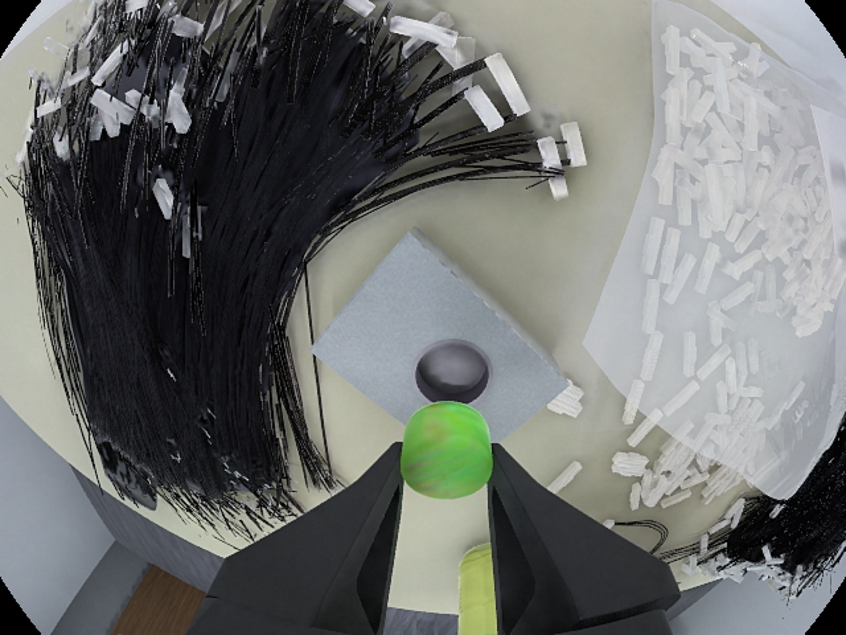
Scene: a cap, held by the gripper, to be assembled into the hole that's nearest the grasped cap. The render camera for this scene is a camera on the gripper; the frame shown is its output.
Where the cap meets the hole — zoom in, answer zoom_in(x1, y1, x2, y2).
zoom_in(340, 290, 540, 490)
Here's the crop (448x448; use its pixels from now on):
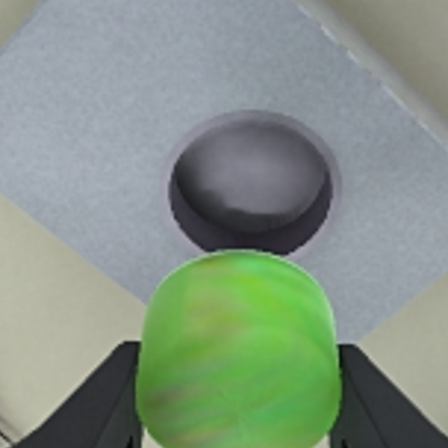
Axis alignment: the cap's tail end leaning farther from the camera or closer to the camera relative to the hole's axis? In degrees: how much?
farther, 1°
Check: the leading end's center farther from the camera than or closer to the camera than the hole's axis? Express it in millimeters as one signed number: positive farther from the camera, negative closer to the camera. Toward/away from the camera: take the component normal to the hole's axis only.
+5.9
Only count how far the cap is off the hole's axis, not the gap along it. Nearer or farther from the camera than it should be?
farther
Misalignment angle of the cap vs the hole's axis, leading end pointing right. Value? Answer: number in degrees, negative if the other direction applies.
0
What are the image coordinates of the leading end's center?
(238, 324)
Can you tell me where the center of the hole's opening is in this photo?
(250, 195)
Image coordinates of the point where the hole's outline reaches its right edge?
(332, 193)
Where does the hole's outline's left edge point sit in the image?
(168, 196)
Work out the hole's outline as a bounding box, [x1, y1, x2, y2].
[169, 119, 332, 263]
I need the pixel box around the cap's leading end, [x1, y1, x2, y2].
[145, 248, 332, 389]
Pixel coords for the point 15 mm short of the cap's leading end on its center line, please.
(237, 390)
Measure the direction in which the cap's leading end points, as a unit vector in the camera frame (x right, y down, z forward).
[0.06, -0.36, 0.93]
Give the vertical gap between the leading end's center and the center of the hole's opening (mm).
31.5 mm
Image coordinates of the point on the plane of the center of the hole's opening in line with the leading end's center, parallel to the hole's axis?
(238, 221)
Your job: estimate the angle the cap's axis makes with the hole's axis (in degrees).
1°
